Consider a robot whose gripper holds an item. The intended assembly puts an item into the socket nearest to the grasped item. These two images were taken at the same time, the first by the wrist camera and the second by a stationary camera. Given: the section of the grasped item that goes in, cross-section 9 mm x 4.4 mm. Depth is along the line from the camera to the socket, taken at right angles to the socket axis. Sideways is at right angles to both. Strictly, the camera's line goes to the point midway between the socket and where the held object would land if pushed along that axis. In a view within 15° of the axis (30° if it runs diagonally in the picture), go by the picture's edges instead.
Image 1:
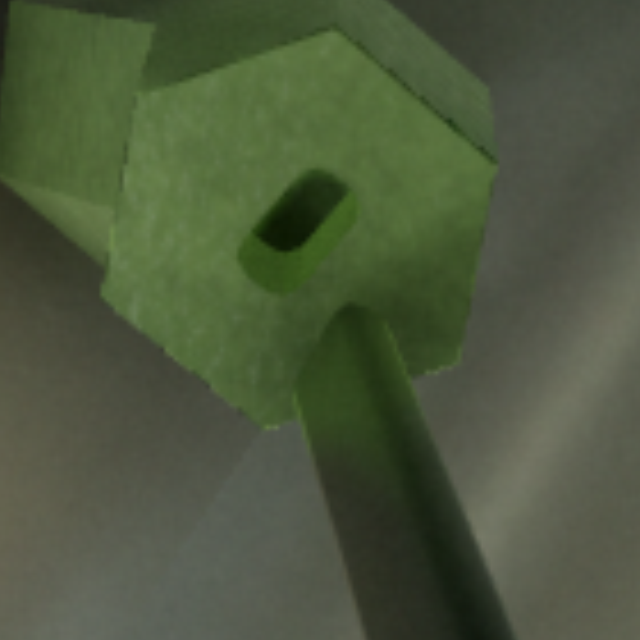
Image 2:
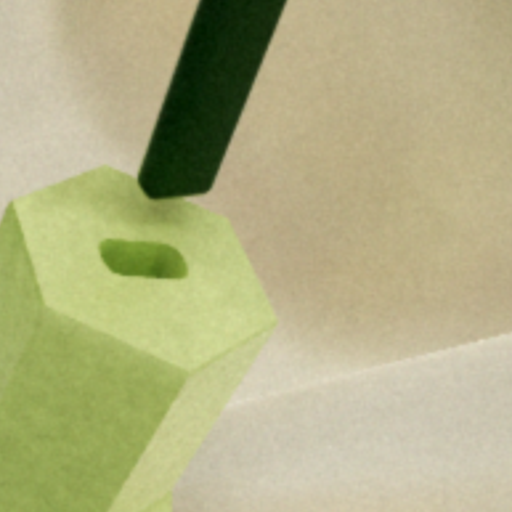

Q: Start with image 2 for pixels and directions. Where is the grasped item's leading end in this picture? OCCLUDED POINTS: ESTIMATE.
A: [171, 191]
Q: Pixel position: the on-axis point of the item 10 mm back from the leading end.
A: [199, 118]
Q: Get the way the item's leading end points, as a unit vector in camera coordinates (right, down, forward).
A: [-0.20, 0.79, 0.58]
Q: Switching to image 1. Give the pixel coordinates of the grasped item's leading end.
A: [338, 357]
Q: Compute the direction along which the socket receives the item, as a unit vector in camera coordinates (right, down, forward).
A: [-0.07, -0.33, 0.94]
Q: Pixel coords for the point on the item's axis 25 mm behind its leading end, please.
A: [367, 439]
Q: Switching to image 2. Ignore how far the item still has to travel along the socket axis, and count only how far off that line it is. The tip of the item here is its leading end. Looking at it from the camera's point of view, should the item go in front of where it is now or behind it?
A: front
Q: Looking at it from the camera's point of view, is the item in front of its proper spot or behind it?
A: behind
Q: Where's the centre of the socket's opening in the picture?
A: [143, 259]
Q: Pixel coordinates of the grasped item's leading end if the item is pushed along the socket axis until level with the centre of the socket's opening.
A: [161, 212]
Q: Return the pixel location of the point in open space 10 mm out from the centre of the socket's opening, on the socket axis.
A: [179, 190]
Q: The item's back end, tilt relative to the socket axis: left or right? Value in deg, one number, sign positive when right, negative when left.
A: -5.4
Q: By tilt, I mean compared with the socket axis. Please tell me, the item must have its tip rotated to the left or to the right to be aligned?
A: To the left.
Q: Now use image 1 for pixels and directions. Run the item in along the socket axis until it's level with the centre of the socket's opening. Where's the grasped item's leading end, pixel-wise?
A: [339, 346]
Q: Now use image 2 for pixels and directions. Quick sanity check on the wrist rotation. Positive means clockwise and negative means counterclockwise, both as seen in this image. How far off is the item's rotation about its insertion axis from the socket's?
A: -10.5°
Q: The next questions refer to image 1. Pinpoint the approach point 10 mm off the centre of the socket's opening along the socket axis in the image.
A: [295, 262]
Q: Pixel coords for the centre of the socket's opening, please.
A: [298, 232]
